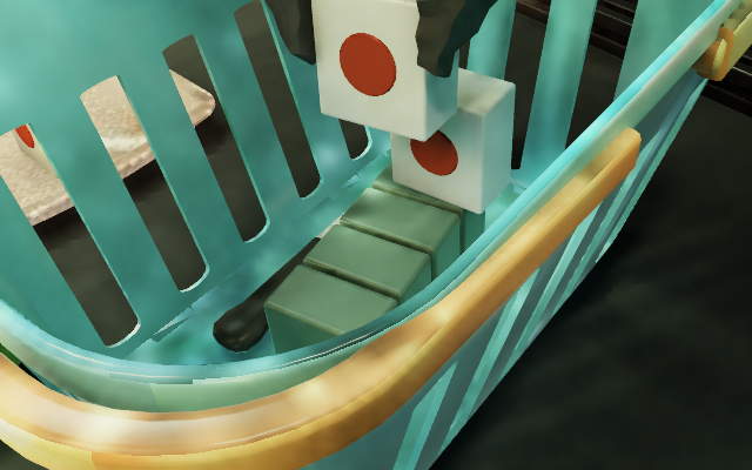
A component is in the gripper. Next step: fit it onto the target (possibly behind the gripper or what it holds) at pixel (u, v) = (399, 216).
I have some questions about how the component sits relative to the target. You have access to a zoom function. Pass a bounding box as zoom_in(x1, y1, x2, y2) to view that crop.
zoom_in(190, 0, 600, 410)
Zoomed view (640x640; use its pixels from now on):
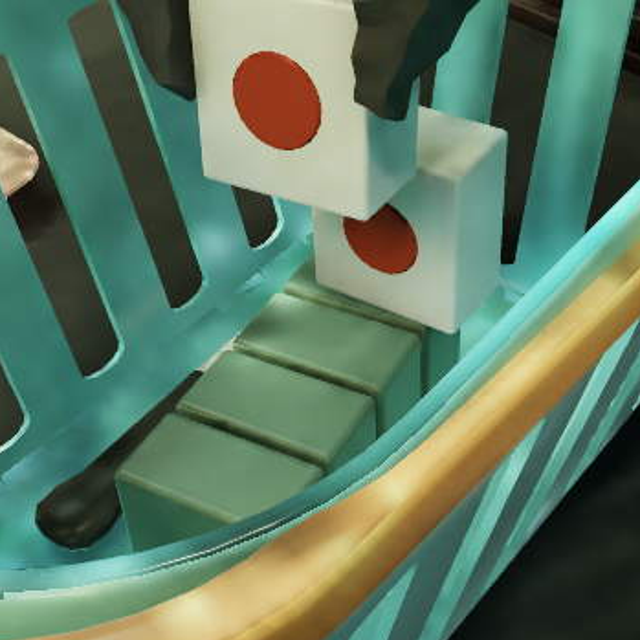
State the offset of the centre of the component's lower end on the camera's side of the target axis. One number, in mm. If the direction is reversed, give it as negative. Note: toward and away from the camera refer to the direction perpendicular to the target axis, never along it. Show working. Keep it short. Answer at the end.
Leading end at (309, 177), target at (325, 337)
Gap along the axis ≈ 40.8 mm
Pushed straight on, it lands at (320, 342)
Its miss has a component of 5.3 px toward the camera
Scale that way ≈ 3.09 px/mm
Offset = 5.3 / 3.09 = 1.7 mm
Answer: 1.7
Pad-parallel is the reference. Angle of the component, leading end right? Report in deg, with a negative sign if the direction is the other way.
0
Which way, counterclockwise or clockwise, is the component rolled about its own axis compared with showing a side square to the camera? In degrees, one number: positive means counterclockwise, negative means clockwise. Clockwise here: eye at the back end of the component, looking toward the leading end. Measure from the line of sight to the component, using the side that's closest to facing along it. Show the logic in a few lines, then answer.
Across its leading end, its midline runs from (231, 156) to (393, 199)
Square to the camera, that would run from (215, 180) to (403, 174)
So it's rolled about 31° clockwise
Answer: -31
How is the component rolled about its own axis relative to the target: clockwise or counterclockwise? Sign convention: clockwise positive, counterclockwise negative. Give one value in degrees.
1
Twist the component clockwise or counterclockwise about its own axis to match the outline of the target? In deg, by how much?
Counterclockwise, 1°
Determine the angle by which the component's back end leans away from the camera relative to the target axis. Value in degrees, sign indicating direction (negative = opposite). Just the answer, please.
4
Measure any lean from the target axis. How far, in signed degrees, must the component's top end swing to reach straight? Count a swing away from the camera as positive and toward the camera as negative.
-4°
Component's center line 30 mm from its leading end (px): (305, 22)
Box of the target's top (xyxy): [228, 288, 423, 391]
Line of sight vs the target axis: 50°
